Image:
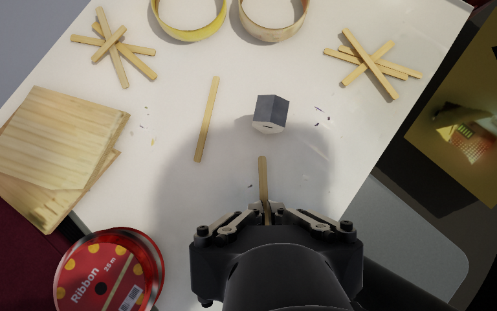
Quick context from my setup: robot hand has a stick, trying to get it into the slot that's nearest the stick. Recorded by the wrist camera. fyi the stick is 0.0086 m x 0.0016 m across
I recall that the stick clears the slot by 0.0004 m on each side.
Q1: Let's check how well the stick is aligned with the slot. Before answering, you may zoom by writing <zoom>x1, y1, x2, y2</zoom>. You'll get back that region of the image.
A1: <zoom>220, 80, 320, 180</zoom>
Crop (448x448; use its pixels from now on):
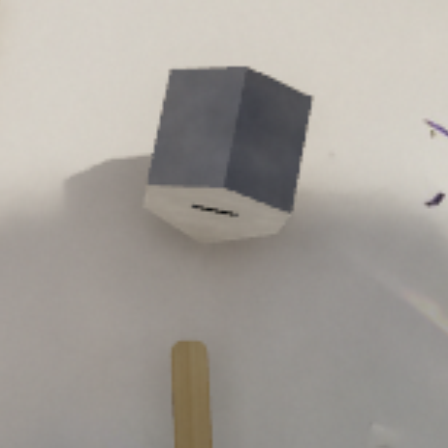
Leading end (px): [188, 340]
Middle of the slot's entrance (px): [214, 210]
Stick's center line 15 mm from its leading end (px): [191, 403]
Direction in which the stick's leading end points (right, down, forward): [-0.04, -0.99, 0.17]
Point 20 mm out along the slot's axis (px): [199, 289]
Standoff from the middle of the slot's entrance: 33.2 mm
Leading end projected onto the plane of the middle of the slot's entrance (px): [214, 207]
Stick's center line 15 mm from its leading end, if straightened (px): [176, 402]
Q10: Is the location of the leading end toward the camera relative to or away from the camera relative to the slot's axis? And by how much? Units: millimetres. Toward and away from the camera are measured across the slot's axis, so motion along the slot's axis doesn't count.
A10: Can't tell exactly from this view: probably between 12.0 mm toward and 1.0 mm toward. A closer look or another angle would help.
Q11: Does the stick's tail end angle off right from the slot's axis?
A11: Yes
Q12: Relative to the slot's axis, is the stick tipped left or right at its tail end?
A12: Right
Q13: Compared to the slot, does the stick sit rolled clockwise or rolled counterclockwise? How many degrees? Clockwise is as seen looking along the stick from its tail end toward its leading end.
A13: Unclear from this view: somewhere between 10° clockwise and 27° counterclockwise. A closer look or another angle would help.
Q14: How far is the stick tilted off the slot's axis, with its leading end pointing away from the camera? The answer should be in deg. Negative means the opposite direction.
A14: 1
